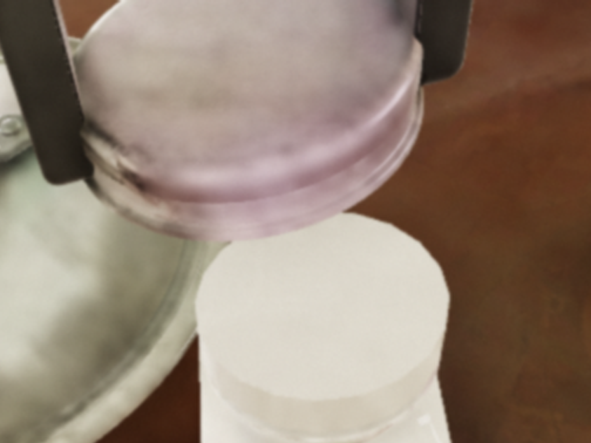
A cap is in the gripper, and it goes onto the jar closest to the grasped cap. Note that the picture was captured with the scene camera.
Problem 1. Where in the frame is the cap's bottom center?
[242, 120]
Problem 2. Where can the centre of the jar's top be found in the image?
[318, 298]
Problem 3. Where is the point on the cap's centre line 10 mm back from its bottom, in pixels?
[235, 54]
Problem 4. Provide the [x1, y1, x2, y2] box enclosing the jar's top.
[195, 211, 448, 399]
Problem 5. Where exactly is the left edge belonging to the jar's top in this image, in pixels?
[194, 305]
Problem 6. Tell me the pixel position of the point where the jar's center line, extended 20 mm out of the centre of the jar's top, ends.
[319, 203]
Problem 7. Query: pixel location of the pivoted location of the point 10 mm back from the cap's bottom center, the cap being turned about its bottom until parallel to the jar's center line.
[237, 53]
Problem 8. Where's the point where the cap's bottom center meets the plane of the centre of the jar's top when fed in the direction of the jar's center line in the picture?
[254, 287]
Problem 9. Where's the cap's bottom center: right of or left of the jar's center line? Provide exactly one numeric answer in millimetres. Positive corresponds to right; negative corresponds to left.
-9.9
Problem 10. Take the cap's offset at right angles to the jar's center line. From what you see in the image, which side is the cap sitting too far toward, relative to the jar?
The left
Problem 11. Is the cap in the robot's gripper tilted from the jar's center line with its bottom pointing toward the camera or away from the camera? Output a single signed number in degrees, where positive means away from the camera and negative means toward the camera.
1
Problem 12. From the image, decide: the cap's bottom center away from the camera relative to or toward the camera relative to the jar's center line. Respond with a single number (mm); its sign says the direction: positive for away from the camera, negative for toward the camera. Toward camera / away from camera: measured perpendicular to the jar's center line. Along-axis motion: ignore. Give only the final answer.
3.1
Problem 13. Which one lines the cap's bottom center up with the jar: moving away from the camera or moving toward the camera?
Toward
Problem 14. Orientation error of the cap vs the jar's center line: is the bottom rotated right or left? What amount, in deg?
1 degree right
